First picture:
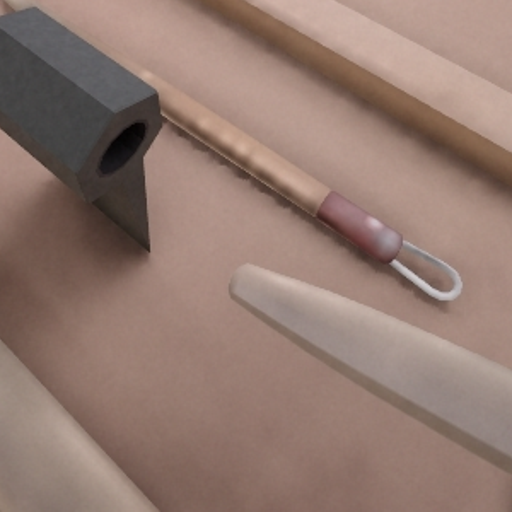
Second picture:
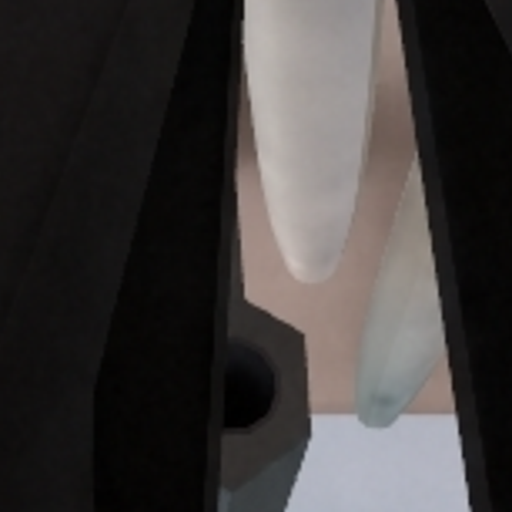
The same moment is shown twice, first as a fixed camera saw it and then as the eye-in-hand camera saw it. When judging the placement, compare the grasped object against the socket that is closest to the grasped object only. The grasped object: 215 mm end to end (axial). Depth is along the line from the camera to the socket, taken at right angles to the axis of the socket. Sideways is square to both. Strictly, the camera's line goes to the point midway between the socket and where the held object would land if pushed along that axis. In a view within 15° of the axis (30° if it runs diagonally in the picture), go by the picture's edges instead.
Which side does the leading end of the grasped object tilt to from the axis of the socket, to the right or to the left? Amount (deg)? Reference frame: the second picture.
right, 8°
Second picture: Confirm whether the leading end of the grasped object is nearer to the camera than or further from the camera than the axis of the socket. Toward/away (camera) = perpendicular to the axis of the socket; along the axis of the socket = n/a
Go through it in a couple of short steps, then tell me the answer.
The second picture: leading end at [312, 263], socket at [230, 384]
The first picture: leading end at [234, 278], socket at [123, 148]
Let g be the gap along the axis, d the offset away from the second picture's camera, and s the offset to the right in the second picture
s ≈ 7.0 mm
In the second picture it looks 16.1 mm out along the axis: 0.42 g + 0.91 d - 0.04 s = 16.1
In the first picture it looks 31.1 mm out along the axis: 0.91 g + 0.33 d - 0.24 s = 31.1
Solving: g = 35.4 mm, d = 1.7 mm
=> further
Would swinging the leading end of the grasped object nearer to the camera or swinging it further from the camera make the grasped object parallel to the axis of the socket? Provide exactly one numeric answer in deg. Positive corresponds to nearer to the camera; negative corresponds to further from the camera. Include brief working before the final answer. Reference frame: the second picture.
If it were straight, the grasped object would be seen about 30° from end-on
It's seen about 21° from end-on
Its back end leans 30 - 21 = 9° nearer to the camera, so its leading end points further from the camera
=> 9
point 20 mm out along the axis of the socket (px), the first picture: [194, 202]
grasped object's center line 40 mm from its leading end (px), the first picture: [462, 395]
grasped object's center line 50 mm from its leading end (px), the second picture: [309, 77]
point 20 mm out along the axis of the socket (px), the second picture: [247, 316]
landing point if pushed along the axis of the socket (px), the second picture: [275, 387]
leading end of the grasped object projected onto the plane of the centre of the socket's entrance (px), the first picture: [100, 169]
